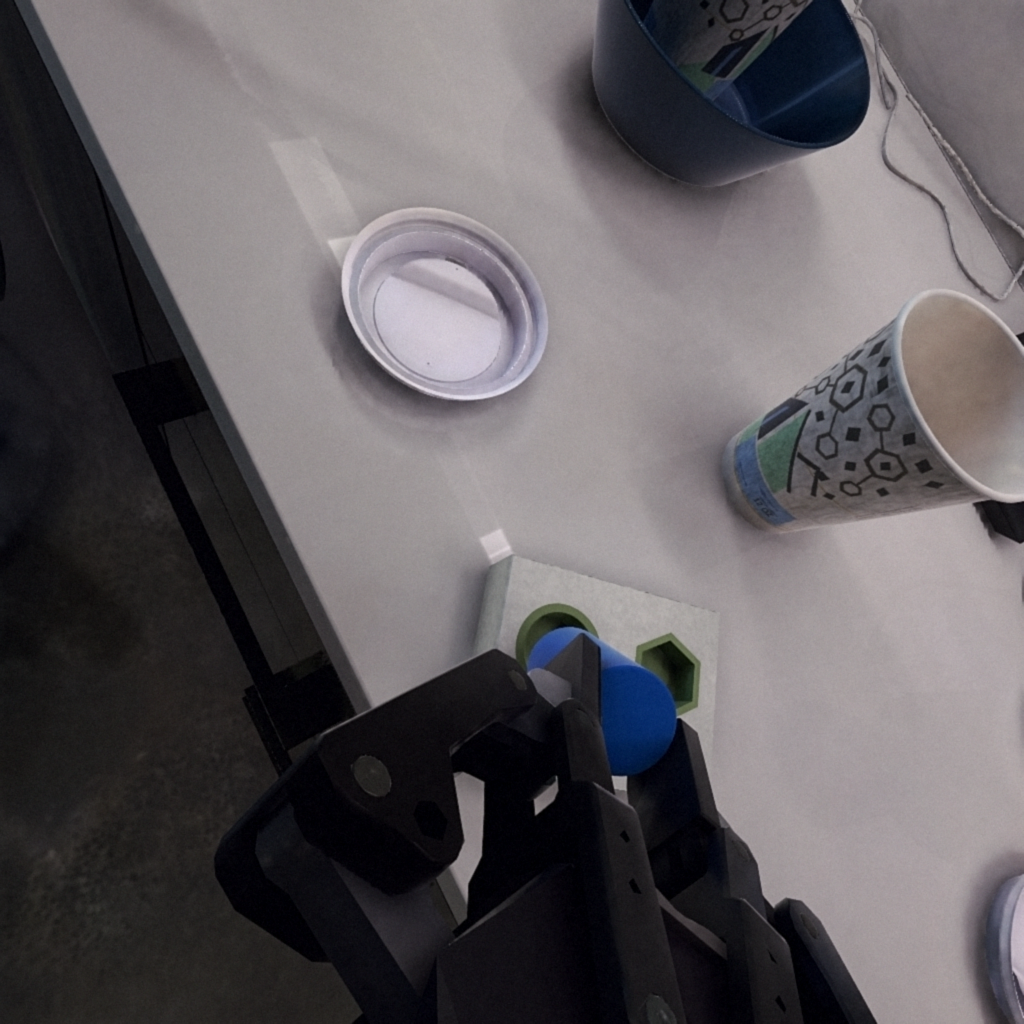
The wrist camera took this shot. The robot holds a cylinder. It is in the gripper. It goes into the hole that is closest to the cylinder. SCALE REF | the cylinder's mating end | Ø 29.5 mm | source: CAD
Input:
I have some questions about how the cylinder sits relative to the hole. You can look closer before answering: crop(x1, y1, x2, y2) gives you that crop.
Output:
crop(460, 550, 730, 820)
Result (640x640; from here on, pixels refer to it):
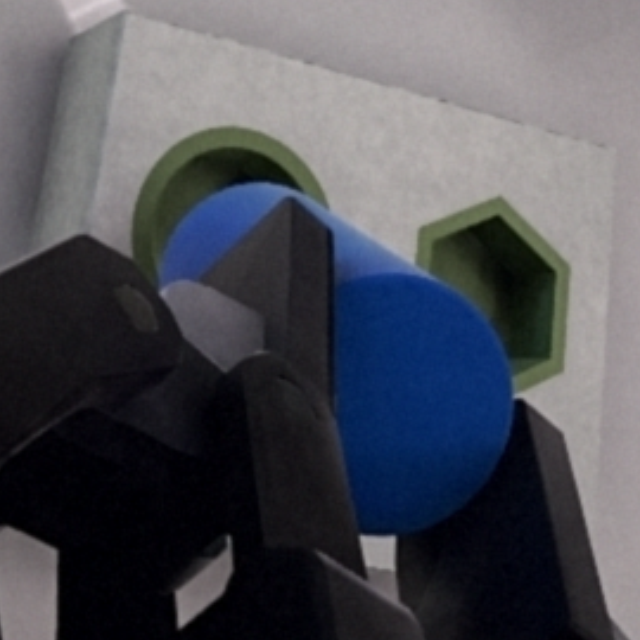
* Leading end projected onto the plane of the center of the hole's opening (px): (206, 285)
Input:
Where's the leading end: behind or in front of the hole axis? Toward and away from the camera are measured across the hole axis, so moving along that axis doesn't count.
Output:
In front
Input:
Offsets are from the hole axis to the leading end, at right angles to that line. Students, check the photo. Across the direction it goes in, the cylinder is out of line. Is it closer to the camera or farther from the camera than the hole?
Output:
Closer
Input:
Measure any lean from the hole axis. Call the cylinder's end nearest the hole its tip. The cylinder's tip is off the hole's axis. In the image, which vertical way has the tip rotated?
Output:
Up
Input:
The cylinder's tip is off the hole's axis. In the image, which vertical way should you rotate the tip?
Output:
Down
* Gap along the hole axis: 17 mm
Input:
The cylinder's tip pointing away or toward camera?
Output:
away
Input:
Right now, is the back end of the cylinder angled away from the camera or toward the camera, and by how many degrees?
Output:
Toward the camera, 15.1 degrees
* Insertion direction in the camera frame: [-0.38, 0.26, 0.89]
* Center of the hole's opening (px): (236, 239)
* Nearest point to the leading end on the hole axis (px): (286, 231)
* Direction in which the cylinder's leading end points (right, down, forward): [-0.16, 0.00, 0.99]
